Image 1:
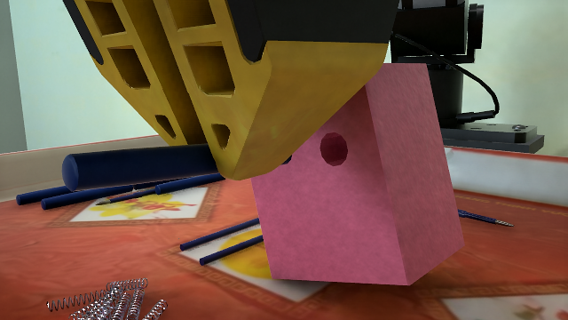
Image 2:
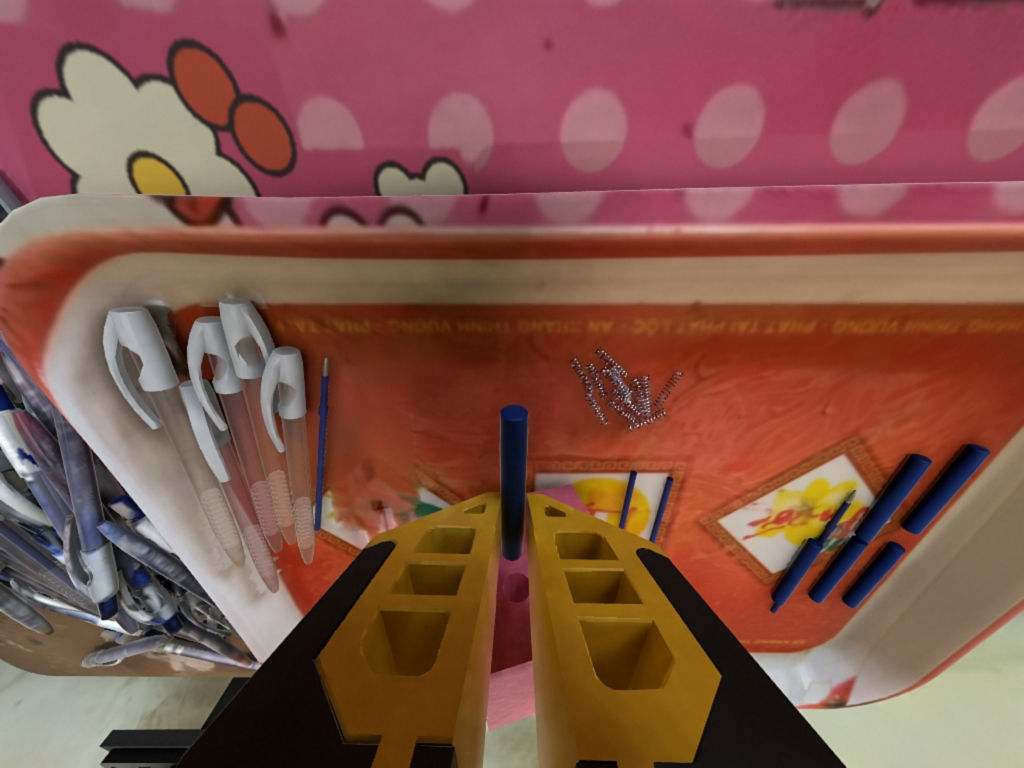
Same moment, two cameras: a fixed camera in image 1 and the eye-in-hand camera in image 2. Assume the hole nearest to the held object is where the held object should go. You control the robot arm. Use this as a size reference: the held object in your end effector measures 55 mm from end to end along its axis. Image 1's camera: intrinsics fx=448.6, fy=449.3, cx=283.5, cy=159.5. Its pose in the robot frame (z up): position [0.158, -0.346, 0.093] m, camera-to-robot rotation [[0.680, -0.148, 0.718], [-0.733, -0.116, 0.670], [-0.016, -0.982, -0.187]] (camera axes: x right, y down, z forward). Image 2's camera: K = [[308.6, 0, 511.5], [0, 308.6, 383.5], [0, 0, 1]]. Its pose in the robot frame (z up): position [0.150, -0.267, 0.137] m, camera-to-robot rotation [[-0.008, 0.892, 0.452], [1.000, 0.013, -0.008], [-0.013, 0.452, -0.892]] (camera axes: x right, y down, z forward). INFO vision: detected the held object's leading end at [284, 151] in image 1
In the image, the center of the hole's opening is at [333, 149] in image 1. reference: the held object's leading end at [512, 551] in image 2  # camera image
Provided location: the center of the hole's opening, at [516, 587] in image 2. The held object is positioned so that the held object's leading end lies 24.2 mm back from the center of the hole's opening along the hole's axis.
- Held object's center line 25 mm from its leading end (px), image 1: [207, 159]
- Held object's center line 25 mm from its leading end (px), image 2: [512, 498]
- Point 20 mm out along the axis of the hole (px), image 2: [517, 551]
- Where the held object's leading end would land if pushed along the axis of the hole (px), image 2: [511, 595]
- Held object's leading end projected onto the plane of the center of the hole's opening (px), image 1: [338, 140]

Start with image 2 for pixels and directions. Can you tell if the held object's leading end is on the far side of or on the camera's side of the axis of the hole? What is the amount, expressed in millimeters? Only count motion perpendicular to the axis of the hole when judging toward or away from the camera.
2.8 mm to the camera's side

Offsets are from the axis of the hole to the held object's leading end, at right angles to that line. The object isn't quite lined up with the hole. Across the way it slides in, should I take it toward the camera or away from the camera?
away

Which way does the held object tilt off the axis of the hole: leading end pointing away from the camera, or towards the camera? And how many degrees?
4° away

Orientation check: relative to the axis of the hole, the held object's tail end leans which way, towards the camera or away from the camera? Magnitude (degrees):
4° towards

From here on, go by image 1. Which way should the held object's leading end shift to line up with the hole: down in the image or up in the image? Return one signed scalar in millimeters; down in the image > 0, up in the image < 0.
2.2

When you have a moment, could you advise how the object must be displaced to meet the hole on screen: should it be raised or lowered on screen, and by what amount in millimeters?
Lowered, 2.2 mm
